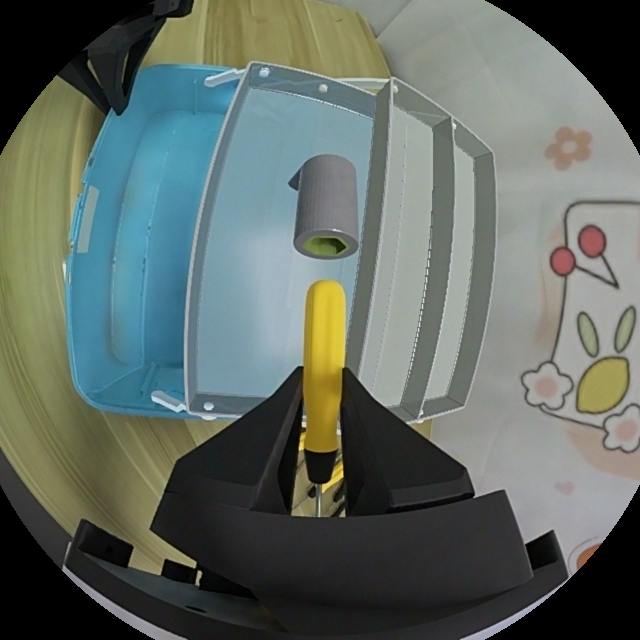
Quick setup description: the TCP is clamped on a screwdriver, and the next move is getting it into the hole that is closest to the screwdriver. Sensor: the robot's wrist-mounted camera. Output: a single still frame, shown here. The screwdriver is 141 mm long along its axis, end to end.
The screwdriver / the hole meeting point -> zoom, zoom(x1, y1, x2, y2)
zoom(250, 160, 520, 430)
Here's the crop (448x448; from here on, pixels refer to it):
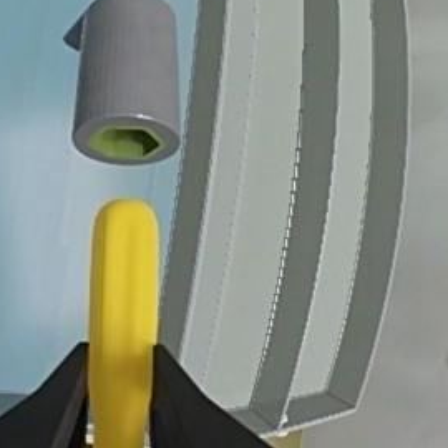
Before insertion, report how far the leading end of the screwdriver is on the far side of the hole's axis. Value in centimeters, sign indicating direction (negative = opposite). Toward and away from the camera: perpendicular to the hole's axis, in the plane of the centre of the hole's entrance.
0.17
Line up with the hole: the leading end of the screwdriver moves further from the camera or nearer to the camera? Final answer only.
Nearer
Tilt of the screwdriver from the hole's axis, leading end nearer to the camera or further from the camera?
Nearer
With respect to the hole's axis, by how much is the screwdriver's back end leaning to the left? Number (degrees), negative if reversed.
-0.4
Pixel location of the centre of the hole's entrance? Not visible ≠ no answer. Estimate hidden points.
(126, 143)
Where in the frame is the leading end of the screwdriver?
(126, 202)
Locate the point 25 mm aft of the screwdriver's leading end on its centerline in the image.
(123, 290)
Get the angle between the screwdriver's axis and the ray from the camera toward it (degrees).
72.6
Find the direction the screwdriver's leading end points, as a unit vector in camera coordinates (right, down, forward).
[0.03, -0.99, 0.15]
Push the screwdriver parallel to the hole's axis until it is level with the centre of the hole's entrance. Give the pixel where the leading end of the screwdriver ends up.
(127, 146)
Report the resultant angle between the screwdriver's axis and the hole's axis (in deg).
1.9
